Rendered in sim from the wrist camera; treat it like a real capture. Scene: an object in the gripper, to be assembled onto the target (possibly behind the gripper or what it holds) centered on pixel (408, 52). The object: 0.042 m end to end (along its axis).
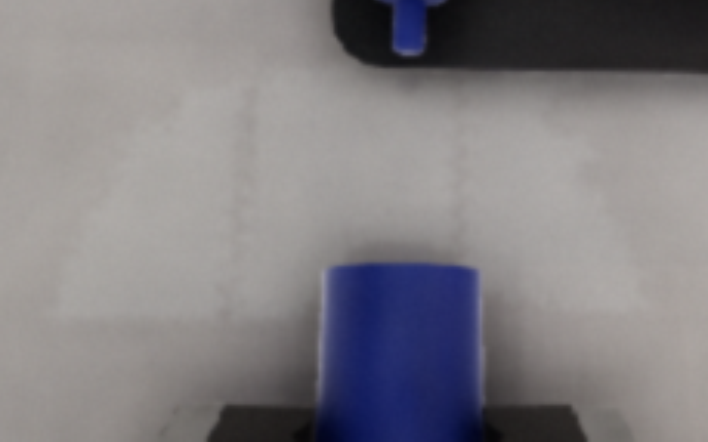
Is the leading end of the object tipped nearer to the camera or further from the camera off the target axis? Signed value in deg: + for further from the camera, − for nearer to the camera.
9

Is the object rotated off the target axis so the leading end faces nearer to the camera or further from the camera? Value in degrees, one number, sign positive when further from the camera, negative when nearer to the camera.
9
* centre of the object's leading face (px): (402, 271)
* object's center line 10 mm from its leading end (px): (400, 369)
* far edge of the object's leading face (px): (402, 278)

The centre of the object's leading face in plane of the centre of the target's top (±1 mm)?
no
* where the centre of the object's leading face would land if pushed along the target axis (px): (407, 49)
